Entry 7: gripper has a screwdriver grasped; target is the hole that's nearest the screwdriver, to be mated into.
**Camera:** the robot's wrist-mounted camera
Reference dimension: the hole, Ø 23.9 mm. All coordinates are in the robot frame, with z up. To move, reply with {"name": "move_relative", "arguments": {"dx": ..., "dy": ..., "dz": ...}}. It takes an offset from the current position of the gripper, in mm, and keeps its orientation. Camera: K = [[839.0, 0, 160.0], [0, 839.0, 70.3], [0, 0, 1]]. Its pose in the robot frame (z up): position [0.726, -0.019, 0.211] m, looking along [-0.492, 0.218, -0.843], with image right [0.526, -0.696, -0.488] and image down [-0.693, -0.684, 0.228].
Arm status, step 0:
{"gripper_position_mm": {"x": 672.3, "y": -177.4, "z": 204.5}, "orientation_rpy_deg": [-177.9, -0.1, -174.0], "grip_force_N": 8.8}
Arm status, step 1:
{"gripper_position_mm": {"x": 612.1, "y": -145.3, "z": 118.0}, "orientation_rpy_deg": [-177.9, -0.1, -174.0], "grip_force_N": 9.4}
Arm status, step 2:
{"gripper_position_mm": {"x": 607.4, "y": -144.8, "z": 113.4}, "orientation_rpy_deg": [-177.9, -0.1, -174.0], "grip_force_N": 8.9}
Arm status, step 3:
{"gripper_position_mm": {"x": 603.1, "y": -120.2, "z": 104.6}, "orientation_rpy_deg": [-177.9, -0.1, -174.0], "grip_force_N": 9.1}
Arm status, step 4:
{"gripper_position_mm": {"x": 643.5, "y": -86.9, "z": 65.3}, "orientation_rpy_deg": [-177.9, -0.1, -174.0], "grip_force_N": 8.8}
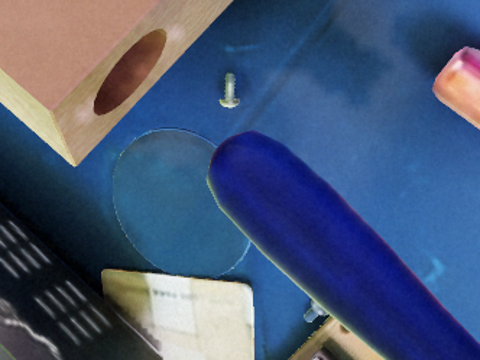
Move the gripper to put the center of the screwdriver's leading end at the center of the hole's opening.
{"name": "move_relative", "arguments": {"dx": -2.9, "dy": 26.2, "dz": 0.0}}
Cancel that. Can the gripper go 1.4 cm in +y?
{"name": "move_relative", "arguments": {"dx": 0.0, "dy": 14.0, "dz": 0.0}}
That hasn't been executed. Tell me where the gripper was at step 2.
{"x": 607.4, "y": -144.8, "z": 113.4}
